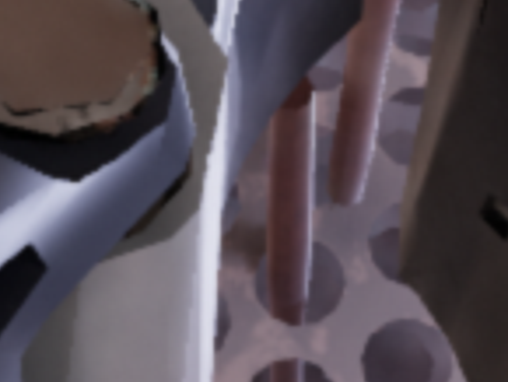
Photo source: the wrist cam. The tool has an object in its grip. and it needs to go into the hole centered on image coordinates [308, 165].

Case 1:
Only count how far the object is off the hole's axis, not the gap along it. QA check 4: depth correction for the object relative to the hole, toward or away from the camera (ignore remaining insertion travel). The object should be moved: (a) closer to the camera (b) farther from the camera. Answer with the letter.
b
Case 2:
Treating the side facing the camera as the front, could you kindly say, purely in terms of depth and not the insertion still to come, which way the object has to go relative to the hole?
Toward the back
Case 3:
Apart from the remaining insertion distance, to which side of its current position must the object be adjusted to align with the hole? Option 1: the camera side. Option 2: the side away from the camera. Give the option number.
2
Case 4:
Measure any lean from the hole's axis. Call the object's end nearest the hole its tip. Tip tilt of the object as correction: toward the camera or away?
As correction, the tip should be tilted 7° toward the camera.
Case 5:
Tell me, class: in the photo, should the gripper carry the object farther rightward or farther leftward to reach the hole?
It should carry it farther leftward.
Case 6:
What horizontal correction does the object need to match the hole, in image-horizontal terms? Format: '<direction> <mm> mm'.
left 3.4 mm
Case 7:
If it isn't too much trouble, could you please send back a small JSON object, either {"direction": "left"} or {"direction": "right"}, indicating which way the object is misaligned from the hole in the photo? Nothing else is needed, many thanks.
{"direction": "right"}
